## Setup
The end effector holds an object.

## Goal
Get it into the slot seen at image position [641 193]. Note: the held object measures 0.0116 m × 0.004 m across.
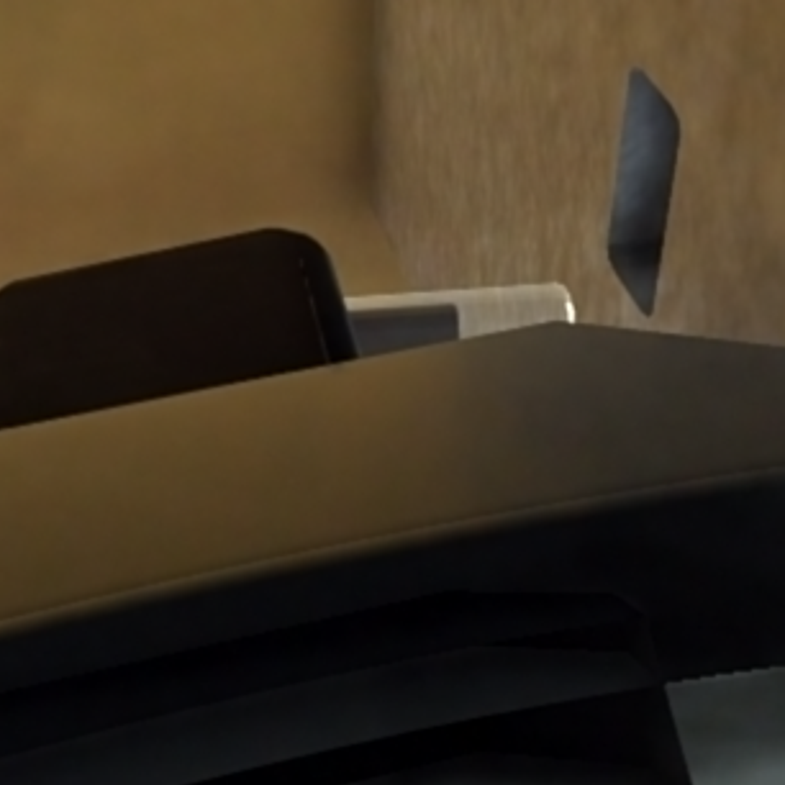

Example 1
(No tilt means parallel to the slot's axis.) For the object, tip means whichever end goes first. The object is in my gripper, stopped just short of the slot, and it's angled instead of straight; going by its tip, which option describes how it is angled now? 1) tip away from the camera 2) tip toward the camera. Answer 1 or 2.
2

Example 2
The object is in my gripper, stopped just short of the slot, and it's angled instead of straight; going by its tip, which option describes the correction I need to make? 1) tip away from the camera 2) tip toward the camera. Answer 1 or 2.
1

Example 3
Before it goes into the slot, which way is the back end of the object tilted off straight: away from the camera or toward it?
The back end is tilted 16° away from the camera.

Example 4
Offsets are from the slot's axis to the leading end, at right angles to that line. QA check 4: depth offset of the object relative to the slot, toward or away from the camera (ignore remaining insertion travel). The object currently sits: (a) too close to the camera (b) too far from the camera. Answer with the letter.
b

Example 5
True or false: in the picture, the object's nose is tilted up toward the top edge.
False

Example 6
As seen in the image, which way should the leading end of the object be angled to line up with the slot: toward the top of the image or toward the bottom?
top

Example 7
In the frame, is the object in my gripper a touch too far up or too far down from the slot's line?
down
